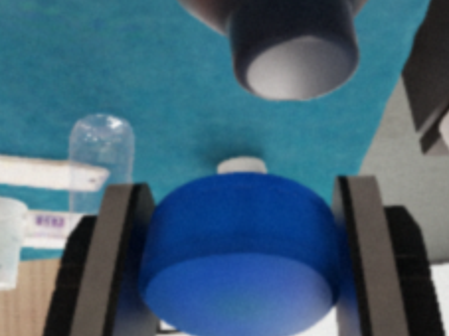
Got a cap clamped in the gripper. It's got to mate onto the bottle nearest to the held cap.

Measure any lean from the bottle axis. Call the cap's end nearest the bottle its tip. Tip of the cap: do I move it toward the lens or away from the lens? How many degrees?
Toward the lens, 25.2°
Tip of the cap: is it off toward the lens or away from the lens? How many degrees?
Away from the lens, 25.2°
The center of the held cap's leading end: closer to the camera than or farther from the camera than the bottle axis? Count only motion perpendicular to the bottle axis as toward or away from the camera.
closer
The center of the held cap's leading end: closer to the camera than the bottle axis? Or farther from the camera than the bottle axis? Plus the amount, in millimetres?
closer, 2.3 mm
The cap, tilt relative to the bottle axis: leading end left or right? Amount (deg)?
right, 2.5°
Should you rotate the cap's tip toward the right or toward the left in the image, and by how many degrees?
Toward the left, 2.5°
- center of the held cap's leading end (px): (242, 235)
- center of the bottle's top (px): (297, 72)
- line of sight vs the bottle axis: 56.1°
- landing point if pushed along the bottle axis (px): (229, 74)
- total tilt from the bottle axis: 25.3°
